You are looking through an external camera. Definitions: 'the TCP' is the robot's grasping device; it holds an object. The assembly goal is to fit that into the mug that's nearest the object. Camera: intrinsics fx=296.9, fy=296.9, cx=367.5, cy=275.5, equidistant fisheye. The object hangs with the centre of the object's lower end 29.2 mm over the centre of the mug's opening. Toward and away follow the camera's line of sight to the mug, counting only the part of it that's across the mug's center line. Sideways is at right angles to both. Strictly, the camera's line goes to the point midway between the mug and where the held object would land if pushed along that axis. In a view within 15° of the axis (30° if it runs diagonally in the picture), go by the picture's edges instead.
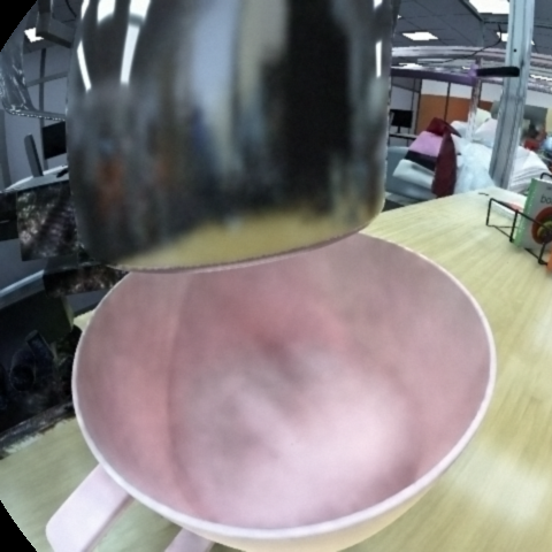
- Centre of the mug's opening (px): (273, 301)
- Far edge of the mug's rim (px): (259, 227)
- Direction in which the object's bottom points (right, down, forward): [-0.08, 0.86, 0.50]
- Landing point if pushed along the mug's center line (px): (242, 299)

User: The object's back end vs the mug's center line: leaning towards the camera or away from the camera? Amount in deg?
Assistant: 0°
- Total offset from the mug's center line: 9.7 mm
